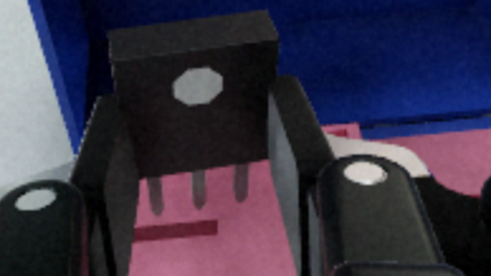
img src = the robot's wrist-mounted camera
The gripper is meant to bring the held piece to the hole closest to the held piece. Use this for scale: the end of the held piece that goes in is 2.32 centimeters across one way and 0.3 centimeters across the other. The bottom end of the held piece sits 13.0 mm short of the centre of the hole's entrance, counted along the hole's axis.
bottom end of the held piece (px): [199, 208]
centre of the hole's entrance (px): [170, 231]
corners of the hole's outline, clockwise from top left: [122, 228], [218, 218], [220, 234], [122, 243]
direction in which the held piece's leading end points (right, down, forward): [0.04, 0.75, 0.67]
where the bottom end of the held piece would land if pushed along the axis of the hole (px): [200, 228]

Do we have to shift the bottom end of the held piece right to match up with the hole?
no

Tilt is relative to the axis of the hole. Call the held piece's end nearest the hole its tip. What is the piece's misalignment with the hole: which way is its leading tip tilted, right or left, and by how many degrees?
Left, 2 degrees

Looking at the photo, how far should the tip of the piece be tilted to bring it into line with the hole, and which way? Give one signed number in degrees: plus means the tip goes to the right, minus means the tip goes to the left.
2°

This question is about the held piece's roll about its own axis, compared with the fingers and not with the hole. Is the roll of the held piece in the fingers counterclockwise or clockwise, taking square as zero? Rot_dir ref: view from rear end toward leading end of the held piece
counterclockwise

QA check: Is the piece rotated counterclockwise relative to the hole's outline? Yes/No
Yes

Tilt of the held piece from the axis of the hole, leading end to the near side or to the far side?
near side

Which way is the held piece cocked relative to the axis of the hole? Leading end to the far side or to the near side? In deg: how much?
near side, 11°
